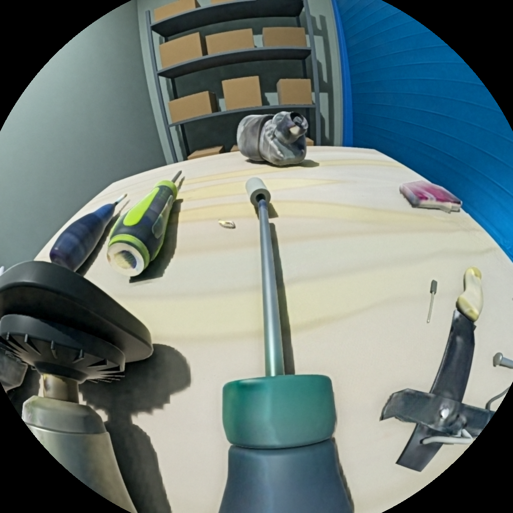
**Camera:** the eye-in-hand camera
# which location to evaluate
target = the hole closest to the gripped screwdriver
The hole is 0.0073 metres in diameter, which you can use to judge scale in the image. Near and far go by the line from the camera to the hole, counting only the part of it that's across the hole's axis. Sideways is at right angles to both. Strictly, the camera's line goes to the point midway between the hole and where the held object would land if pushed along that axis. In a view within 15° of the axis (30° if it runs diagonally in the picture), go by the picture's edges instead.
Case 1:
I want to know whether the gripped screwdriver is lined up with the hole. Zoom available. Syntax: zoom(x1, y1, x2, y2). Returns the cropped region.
zoom(200, 160, 300, 260)
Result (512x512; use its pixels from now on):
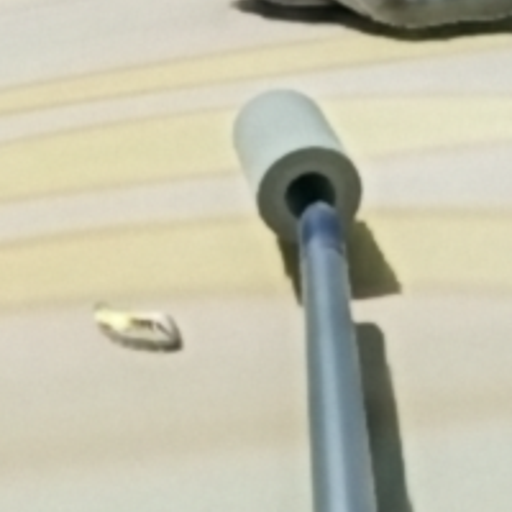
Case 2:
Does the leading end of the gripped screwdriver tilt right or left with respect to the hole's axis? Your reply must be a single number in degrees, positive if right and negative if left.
8.9
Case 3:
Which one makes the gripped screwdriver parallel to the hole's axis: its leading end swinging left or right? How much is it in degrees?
8.9° left
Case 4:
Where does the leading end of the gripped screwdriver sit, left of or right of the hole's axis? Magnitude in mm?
0 mm
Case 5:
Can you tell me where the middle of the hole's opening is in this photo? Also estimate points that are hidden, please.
(310, 196)
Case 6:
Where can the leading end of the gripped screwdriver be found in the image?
(319, 213)
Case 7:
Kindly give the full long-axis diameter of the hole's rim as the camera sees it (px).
53
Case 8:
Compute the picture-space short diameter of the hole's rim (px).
47
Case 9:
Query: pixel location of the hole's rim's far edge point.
(320, 217)
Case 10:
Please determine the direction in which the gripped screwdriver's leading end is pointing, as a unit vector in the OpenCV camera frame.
[-0.01, -0.67, 0.74]
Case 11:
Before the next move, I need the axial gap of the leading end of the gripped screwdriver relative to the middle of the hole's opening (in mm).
6
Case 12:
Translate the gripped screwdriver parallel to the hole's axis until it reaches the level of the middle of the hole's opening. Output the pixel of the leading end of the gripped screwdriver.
(310, 196)
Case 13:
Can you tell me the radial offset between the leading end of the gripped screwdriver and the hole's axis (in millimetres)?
0
